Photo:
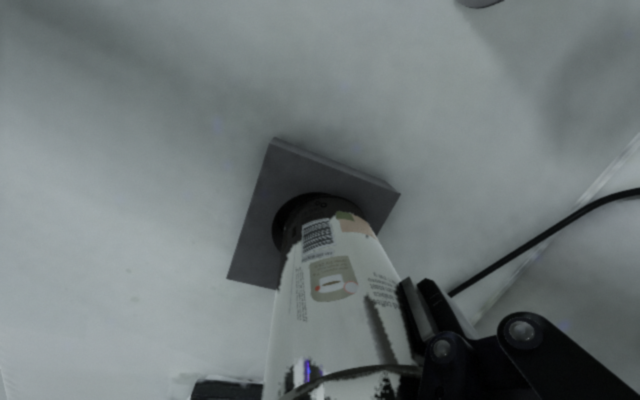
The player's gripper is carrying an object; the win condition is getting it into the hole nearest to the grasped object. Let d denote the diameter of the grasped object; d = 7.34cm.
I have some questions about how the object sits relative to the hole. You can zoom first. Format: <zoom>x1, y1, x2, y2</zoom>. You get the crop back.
<zoom>130, 90, 440, 400</zoom>
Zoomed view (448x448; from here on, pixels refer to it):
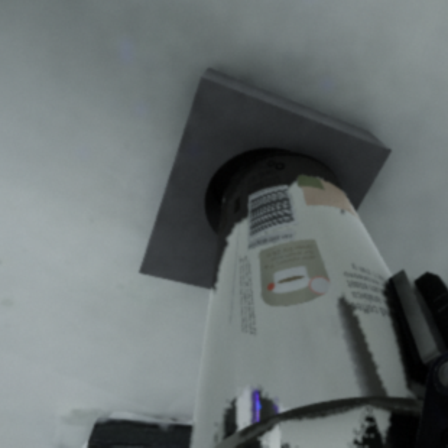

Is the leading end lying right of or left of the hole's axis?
Right

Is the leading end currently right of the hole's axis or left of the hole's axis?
Right

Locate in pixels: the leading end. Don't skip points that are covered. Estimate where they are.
x=283, y=208

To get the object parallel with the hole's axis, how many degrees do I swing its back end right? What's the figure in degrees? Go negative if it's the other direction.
0.7

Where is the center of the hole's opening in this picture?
x=267, y=205

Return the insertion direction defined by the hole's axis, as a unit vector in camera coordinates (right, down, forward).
[-0.09, -0.40, 0.91]

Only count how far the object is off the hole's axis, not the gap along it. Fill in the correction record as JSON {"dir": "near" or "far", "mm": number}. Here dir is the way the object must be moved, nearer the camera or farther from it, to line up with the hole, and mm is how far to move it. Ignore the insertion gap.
{"dir": "near", "mm": 3.1}

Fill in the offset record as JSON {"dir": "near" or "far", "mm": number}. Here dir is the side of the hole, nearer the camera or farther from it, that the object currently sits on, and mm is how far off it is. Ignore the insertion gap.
{"dir": "far", "mm": 3.1}

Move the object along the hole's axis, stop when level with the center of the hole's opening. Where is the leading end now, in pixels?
x=283, y=206

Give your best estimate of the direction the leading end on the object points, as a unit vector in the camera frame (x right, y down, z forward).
[-0.08, -0.40, 0.91]
